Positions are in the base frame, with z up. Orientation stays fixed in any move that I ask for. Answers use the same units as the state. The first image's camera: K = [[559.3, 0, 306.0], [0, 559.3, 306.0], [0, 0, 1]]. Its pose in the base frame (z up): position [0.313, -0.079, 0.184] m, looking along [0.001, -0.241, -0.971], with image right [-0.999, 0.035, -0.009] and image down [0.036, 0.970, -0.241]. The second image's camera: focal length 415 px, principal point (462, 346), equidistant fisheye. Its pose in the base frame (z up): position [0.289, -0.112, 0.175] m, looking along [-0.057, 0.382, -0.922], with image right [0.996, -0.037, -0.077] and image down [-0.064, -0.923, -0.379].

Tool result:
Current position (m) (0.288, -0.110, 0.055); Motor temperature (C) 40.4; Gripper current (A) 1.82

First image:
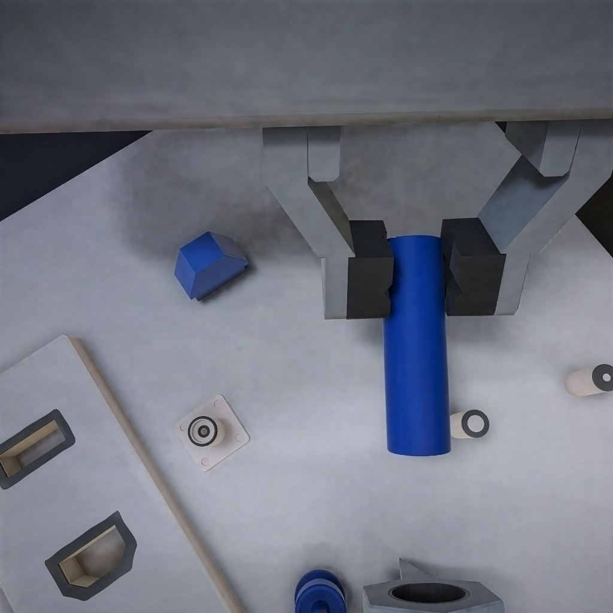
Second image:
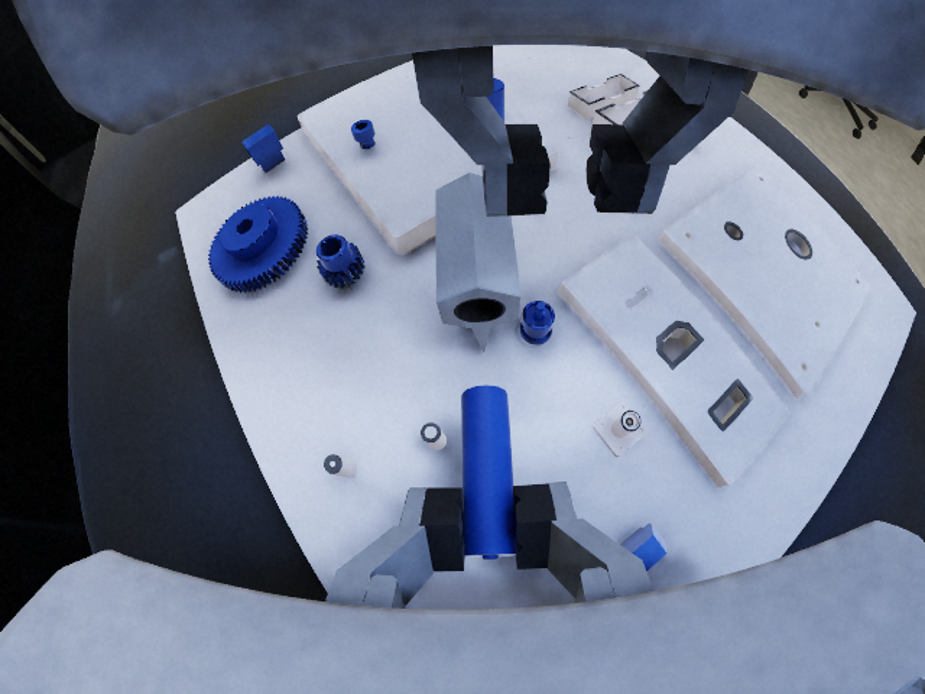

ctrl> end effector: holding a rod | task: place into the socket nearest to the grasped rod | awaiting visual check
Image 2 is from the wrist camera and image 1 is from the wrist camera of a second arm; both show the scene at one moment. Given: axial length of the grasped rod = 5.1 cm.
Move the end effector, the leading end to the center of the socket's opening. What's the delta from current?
(0.000, 0.030, -0.002)
